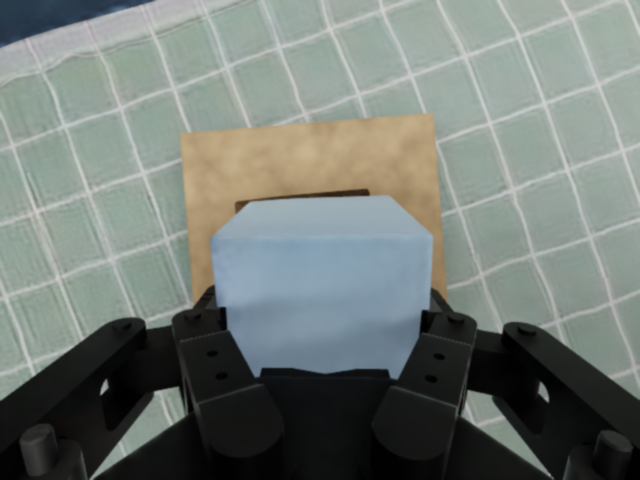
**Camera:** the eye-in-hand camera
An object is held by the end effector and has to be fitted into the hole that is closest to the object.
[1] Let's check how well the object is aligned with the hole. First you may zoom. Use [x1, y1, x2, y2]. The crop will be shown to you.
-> [170, 120, 500, 450]
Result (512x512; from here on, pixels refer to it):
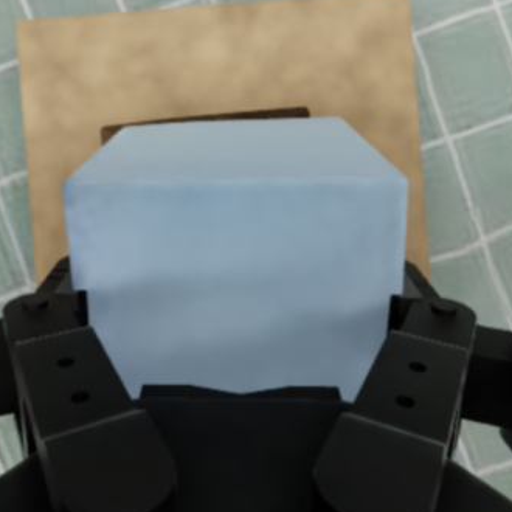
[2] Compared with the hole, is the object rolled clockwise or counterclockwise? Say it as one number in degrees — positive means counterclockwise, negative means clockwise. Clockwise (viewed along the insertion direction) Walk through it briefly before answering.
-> Across its leading end, its midline runs from (130, 230) to (338, 224)
Matched to the hole, that would run from (131, 235) to (338, 219)
So it's rolled about 3° clockwise
Answer: -3
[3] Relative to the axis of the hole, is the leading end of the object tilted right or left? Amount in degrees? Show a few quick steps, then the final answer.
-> Leading end at (234, 227)
50 mm back along its center line: (236, 295)
If it were straight, that would be at (233, 243)
The difference has a component of 2.1 px right
At about 4.09 px/mm, that's 2.1 / 4.09 = 0.5 mm
Its rear end leans asin(0.5 / 50) = 1° that way, so its leading end points left
Answer: left, 1 degree
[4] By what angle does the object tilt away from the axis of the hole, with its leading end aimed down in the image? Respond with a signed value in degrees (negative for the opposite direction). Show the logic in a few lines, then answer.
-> Leading end at (234, 227)
50 mm back along its center line: (236, 295)
If it were straight, that would be at (233, 243)
The difference has a component of 53.3 px down in the image
At about 4.09 px/mm, that's 53.3 / 4.09 = 13.0 mm
Its rear end leans asin(13.0 / 50) = 15° that way, so its leading end points up in the image
Answer: -15
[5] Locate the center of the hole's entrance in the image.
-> (213, 223)
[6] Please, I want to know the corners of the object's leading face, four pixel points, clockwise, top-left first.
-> (122, 122), (340, 115), (336, 320), (138, 326)
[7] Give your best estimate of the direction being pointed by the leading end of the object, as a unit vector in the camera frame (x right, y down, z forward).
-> [0.00, -0.27, 0.96]
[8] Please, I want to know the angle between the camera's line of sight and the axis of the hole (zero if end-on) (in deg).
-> 5 degrees
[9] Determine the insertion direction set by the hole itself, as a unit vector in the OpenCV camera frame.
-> [0.01, -0.01, 1.00]
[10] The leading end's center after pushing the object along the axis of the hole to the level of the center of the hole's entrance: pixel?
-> (234, 224)
